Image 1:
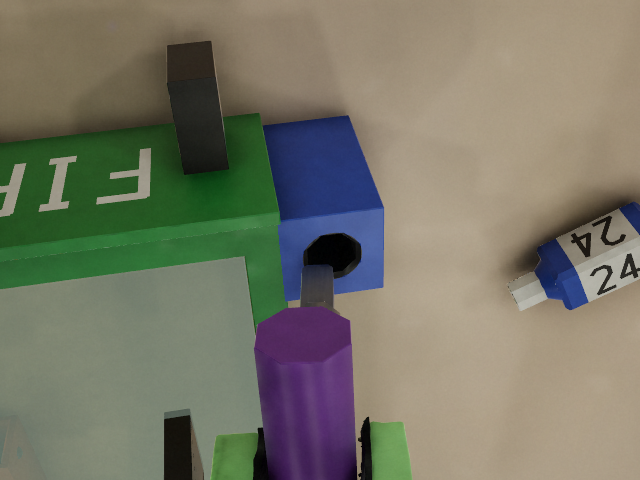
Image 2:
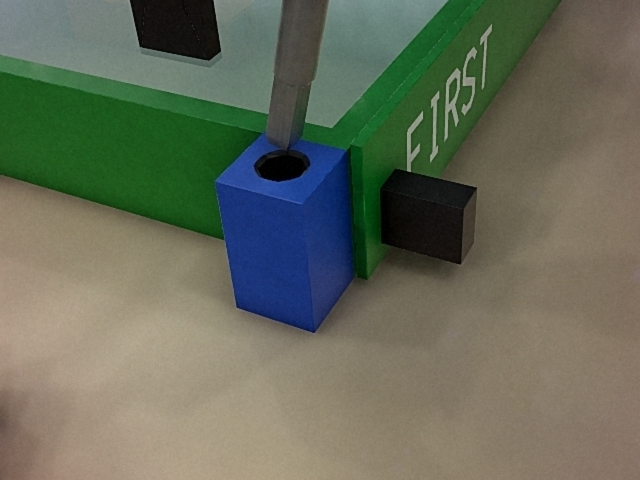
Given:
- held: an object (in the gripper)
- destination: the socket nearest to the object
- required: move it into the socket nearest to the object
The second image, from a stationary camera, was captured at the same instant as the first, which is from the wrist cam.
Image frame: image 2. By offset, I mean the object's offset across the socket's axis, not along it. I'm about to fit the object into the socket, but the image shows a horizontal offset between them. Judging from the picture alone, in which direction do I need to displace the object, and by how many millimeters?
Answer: Left, 0.8 mm.

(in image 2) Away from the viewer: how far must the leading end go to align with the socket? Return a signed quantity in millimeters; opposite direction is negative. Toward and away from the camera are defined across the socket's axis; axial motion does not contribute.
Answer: -5.0

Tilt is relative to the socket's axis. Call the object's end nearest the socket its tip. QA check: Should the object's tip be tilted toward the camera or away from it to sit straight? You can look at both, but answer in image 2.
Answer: The tip should be tilted 2° away from the camera.

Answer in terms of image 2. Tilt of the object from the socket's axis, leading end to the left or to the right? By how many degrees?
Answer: 13° left

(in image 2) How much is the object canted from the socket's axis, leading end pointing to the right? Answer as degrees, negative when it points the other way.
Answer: -13
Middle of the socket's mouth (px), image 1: (332, 256)
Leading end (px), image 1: (318, 274)
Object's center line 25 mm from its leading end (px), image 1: (317, 329)
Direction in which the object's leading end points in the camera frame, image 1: [0.00, -0.48, 0.88]
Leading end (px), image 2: (282, 143)
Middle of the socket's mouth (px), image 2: (282, 165)
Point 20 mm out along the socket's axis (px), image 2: (275, 103)
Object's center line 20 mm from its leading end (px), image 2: (292, 80)
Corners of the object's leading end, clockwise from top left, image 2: (265, 144), (278, 134), (299, 143), (287, 152)
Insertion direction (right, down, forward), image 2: [0.06, 0.77, 0.63]
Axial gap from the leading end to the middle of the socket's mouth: 3.9 mm
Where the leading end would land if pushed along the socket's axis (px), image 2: (283, 155)
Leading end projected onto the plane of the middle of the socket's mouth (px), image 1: (315, 264)

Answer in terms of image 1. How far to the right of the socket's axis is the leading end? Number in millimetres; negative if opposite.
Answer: -4.8

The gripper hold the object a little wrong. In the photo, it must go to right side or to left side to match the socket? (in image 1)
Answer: Right side
